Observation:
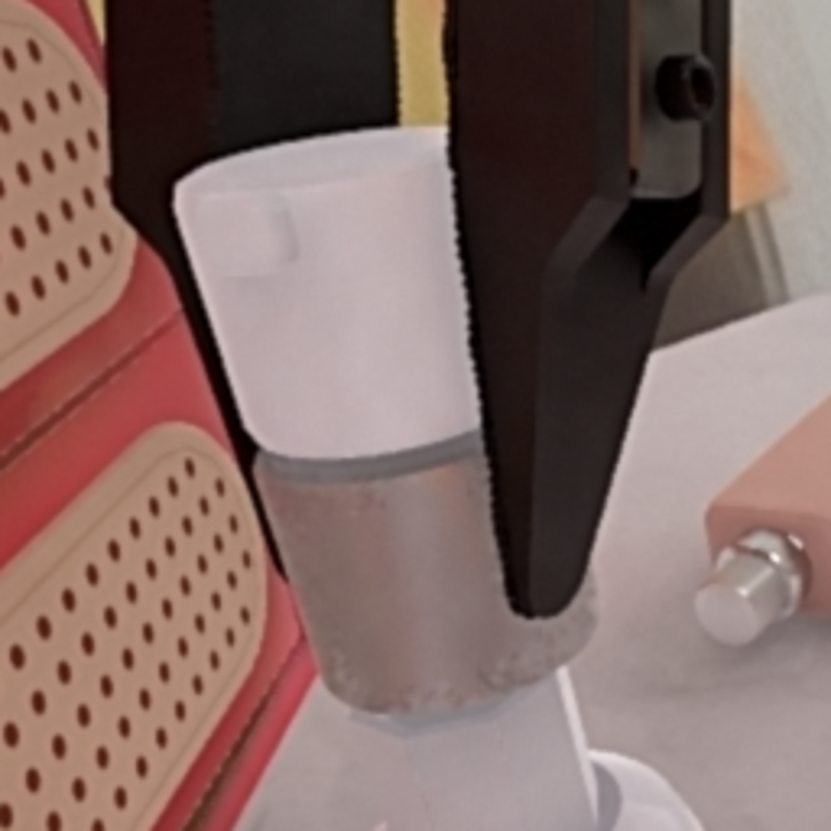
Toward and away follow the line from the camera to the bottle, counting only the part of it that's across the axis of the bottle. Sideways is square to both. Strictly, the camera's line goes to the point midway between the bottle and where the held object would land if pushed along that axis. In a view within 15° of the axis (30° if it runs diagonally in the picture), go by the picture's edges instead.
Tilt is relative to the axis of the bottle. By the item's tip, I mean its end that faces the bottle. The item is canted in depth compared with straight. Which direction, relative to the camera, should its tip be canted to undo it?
Away from the camera
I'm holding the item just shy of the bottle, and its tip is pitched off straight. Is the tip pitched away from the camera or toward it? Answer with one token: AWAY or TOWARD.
TOWARD
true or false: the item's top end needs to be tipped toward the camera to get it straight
true
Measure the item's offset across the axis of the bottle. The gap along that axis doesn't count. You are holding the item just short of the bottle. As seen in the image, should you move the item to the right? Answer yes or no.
No
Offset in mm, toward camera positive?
4.0 mm
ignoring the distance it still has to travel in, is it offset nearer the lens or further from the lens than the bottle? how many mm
nearer the lens, 4.0 mm
